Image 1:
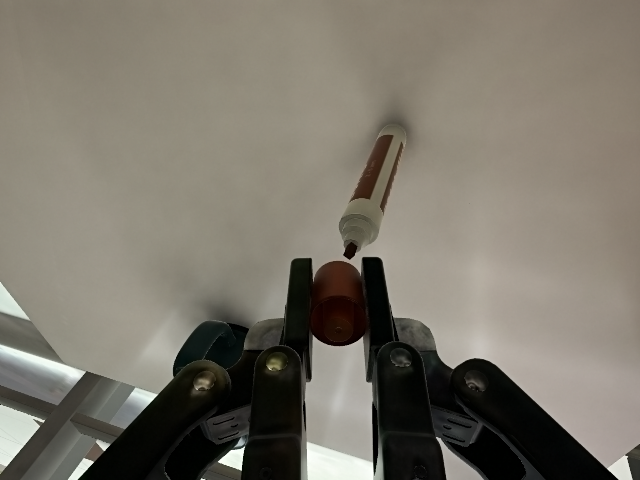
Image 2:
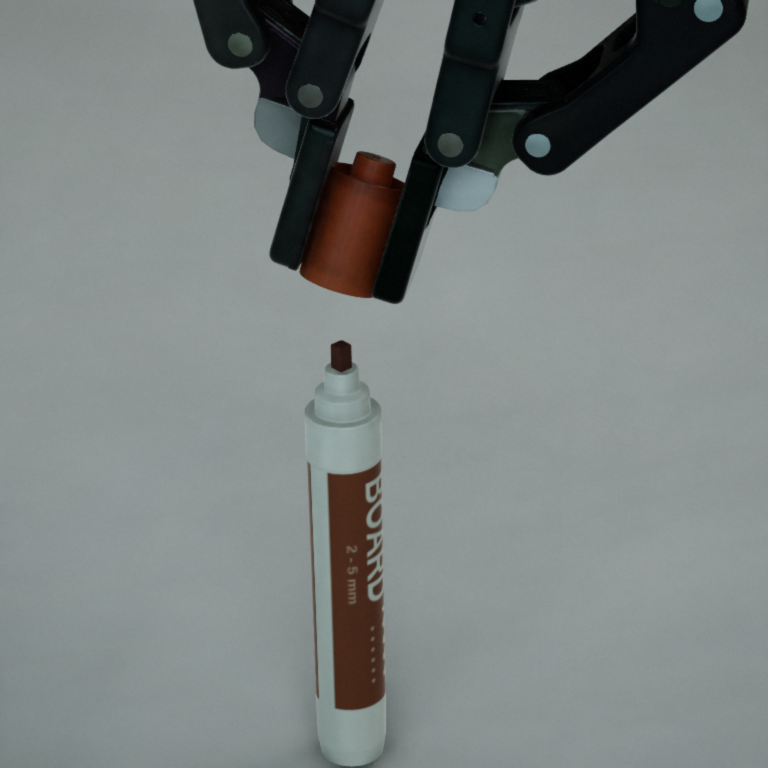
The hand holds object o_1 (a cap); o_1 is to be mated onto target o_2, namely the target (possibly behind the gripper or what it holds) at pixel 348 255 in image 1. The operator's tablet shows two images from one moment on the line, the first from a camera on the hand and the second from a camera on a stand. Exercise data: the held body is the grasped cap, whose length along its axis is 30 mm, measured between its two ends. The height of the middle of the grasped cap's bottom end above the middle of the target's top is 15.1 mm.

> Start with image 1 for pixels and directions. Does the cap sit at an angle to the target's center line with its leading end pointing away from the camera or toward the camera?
Away
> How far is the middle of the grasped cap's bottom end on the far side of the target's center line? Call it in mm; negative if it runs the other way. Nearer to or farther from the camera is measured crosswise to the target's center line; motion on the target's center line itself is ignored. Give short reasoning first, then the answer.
Image 1: leading end at [337, 281], target at [348, 255]
Image 2: leading end at [337, 284], target at [340, 344]
Let g be the gap along the axis, d the offset away from image 1's camera, and s the offset to the right in image 1
s ≈ -0.4 mm
In image 1 it looks 10.6 mm out along the axis: 0.7 g + 0.72 d = 10.6
In image 2 it looks 13.5 mm out along the axis: 0.89 g - 0.41 d - 0.21 s = 13.5
Solving: g = 15.1 mm, d = 0.0 mm
So: 0.0
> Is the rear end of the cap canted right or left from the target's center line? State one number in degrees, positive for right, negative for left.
+10
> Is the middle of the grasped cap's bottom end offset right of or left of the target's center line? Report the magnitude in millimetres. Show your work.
Leading end at [337, 281], target at [348, 255]
Gap along the axis ≈ 15.1 mm
Pushed straight on, it lands at [347, 255]
Its miss has a component of 1.0 px left
Scale that way ≈ 2.47 px/mm
Offset = 1.0 / 2.47 = 0.4 mm
So: Left, 0.4 mm
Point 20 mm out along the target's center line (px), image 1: [335, 291]
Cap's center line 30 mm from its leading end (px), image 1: [338, 330]
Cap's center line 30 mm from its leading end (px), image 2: [376, 158]
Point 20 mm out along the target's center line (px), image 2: [338, 265]
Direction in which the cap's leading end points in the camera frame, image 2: [-0.30, 0.93, 0.23]
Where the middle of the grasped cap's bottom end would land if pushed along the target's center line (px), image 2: [339, 343]
